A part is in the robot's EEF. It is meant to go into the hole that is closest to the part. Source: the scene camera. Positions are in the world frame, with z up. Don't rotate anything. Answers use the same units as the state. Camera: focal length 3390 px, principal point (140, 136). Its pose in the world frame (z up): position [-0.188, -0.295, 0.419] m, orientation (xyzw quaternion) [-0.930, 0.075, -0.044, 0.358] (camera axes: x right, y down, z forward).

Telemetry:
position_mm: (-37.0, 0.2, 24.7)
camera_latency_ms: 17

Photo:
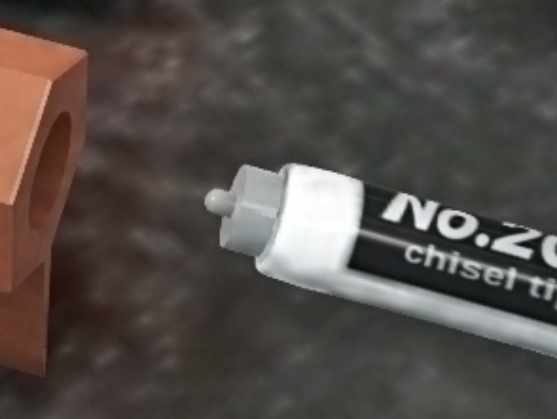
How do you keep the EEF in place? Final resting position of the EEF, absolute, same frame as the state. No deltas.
(-37.0, 0.2, 24.7)
